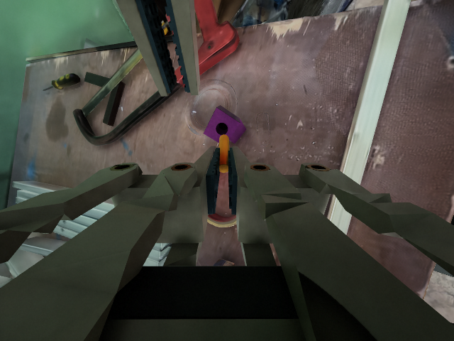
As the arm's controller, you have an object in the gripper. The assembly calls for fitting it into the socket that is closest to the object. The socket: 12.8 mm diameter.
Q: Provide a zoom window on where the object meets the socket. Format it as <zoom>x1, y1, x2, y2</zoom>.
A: <zoom>150, 110, 250, 210</zoom>
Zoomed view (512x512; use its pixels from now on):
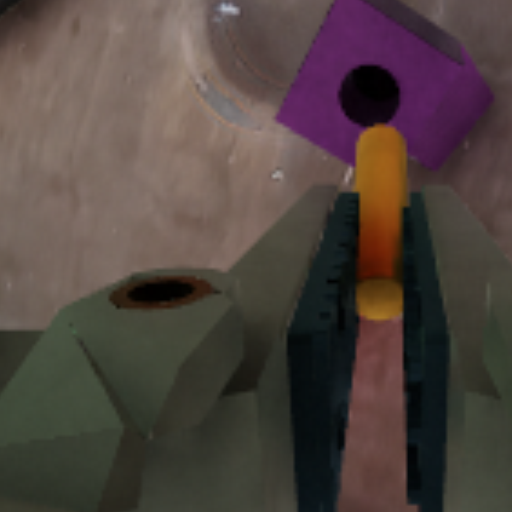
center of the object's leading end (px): (381, 139)
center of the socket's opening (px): (369, 96)
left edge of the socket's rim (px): (338, 96)
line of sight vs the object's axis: 30 degrees
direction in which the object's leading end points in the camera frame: [-0.01, -0.70, 0.71]
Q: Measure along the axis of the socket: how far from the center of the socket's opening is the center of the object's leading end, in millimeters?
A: Hard to tell when looking along the axis: probably 4 to 20 mm. A side view would settle it.
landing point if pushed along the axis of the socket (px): (387, 117)
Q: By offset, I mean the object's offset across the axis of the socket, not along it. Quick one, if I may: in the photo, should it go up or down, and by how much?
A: Up, 4 mm
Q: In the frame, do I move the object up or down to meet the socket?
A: up
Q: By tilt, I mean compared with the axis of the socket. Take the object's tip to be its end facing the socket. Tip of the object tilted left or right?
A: Left
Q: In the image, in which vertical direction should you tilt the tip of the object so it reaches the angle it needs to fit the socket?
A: Down
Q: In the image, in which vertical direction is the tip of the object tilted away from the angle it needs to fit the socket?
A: Up
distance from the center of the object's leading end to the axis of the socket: 6 mm
